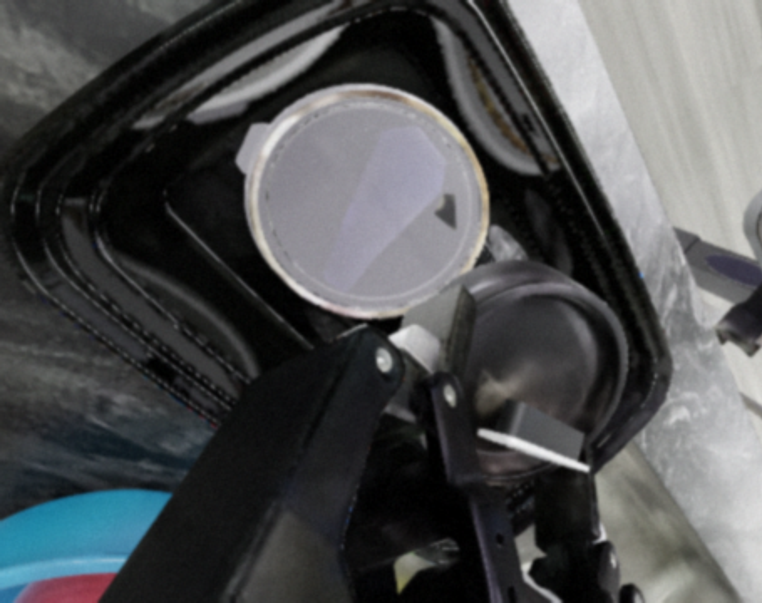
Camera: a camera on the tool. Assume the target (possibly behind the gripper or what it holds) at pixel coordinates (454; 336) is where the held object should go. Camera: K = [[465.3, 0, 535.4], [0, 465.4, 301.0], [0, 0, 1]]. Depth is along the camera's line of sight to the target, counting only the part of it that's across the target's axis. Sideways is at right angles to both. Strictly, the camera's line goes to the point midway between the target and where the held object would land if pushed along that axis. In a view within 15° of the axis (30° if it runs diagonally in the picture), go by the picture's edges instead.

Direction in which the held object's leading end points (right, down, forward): [-0.41, -0.35, 0.84]
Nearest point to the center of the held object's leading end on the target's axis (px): [460, 345]
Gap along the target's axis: 7.0 mm
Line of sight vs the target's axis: 30 deg
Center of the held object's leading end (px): [504, 356]
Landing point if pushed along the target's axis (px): [498, 347]
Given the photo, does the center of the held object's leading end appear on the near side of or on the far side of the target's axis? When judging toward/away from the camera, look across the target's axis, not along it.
Far side
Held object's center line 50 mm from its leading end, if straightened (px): [567, 437]
